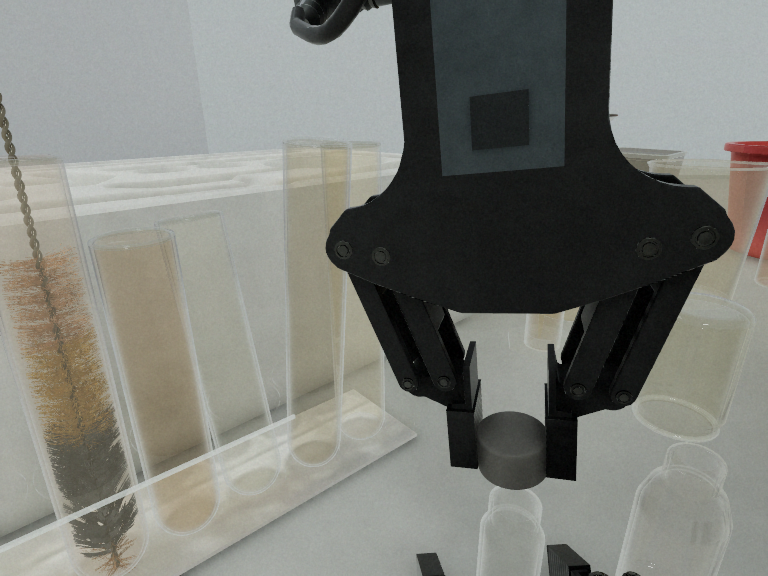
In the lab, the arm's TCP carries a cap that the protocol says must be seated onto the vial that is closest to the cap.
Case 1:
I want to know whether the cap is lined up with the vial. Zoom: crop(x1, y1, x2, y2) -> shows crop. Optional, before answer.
crop(420, 400, 570, 550)
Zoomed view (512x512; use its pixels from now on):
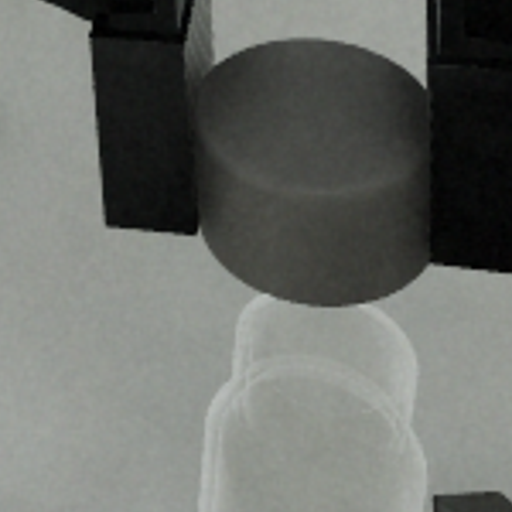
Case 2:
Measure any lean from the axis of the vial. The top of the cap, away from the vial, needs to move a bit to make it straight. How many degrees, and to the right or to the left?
5° to the right
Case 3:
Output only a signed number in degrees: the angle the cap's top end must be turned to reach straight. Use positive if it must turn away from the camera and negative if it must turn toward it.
3
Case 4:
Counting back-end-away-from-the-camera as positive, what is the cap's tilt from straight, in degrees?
-3 degrees
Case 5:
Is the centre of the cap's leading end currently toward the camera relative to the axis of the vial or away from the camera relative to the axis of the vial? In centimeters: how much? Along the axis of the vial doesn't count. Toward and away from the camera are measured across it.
toward, 0.3 cm
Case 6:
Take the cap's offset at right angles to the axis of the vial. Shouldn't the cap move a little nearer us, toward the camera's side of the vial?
No
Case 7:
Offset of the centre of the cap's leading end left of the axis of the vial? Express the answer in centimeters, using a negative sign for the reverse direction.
0.2
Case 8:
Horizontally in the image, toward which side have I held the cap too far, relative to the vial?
The left.
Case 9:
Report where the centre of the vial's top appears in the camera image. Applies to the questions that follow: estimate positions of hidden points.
(326, 337)
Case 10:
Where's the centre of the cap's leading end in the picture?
(316, 221)
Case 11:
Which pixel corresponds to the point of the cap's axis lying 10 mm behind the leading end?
(313, 129)
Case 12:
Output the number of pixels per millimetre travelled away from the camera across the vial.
8.0
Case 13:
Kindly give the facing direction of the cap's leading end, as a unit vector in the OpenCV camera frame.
[0.12, 0.92, 0.36]
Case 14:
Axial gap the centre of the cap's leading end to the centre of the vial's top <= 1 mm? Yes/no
no
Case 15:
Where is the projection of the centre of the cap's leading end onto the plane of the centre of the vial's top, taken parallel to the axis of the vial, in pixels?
(302, 360)
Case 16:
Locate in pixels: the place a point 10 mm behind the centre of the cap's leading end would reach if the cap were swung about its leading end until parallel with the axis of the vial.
(325, 127)
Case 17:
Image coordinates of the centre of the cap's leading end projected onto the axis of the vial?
(340, 199)
